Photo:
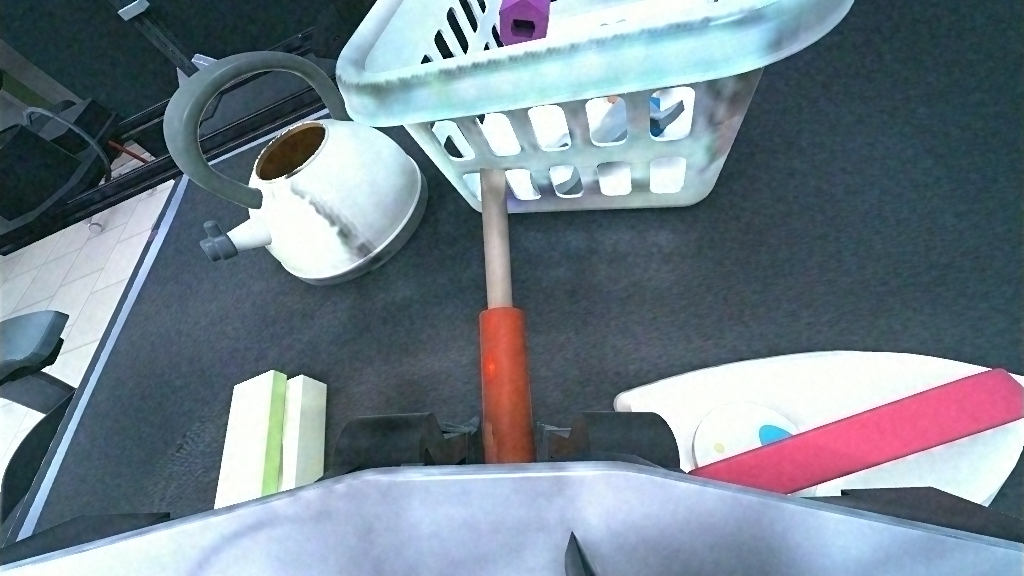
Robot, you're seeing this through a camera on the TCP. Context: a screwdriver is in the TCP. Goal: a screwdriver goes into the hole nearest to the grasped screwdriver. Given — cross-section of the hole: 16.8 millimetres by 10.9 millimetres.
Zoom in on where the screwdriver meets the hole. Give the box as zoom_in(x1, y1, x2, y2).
zoom_in(330, 0, 680, 350)
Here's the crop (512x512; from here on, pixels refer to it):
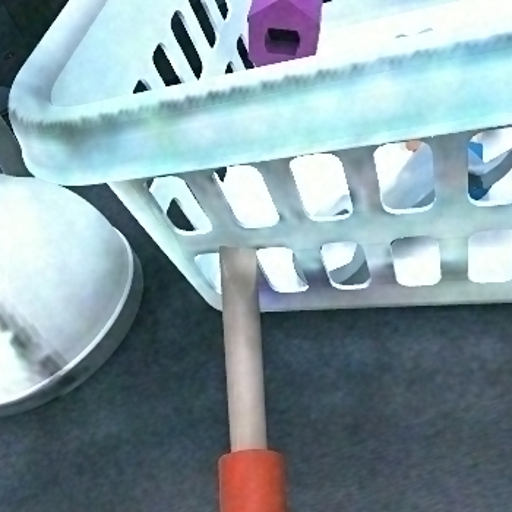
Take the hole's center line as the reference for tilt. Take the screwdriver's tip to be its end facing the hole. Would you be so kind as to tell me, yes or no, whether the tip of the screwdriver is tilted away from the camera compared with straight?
No
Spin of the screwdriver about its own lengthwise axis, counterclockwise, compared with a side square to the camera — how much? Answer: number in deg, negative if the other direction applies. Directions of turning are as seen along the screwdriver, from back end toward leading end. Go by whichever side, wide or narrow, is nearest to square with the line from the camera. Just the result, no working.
-12
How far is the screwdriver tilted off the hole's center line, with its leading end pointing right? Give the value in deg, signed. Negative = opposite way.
-13
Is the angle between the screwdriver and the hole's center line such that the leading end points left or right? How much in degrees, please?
Left, 13 degrees
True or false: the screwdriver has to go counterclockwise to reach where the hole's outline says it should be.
True.
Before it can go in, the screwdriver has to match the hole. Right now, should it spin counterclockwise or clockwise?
counterclockwise
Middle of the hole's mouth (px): x=282, y=42
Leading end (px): x=237, y=249
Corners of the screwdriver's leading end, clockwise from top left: x=219, y=244, x=257, y=247, x=255, y=253, x=218, y=250
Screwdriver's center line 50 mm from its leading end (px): x=245, y=376
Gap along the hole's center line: 135 mm
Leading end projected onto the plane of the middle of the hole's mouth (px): x=282, y=42
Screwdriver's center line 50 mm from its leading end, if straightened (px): x=212, y=365
